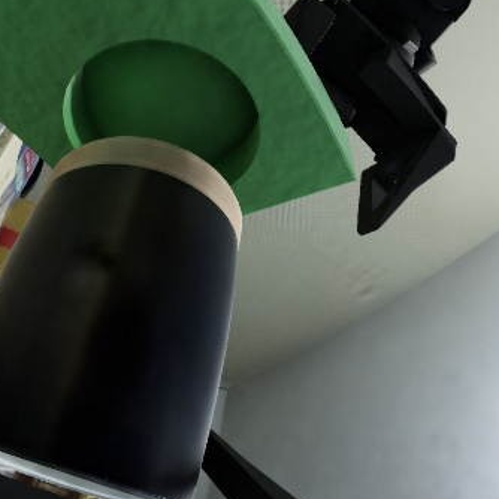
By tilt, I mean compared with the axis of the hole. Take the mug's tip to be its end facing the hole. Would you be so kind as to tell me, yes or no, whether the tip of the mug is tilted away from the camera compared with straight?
No
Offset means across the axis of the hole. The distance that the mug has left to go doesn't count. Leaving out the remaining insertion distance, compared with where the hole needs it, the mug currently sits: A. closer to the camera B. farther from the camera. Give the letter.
B
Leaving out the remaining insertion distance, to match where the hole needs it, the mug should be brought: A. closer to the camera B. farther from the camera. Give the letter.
A
